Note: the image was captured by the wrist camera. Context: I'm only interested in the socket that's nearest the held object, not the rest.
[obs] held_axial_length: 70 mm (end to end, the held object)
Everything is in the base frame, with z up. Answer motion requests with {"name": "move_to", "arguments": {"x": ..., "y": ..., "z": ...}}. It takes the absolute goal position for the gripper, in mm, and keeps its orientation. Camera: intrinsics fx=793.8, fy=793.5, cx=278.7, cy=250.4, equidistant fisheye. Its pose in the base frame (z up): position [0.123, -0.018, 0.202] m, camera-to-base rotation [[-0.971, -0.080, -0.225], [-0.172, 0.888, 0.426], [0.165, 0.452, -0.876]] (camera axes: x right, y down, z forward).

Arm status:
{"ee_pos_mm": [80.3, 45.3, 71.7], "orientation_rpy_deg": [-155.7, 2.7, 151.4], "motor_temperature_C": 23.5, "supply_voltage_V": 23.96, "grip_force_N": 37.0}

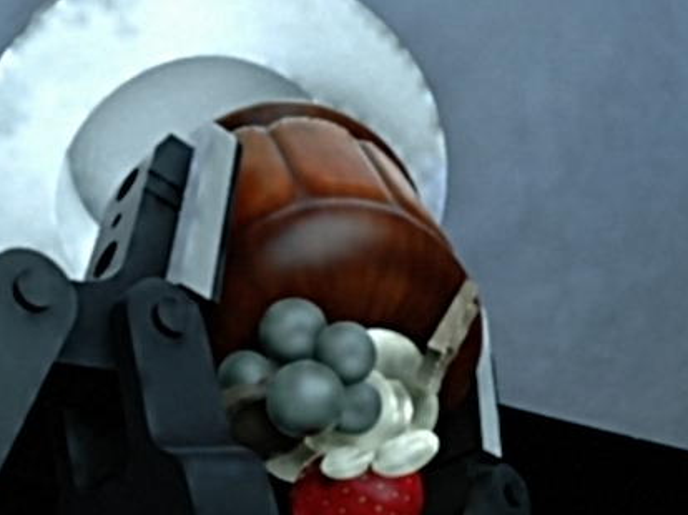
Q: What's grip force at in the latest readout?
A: 37.0 N

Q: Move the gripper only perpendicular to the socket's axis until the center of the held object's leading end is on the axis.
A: {"name": "move_to", "arguments": {"x": 95.3, "y": 41.3, "z": 71.7}}
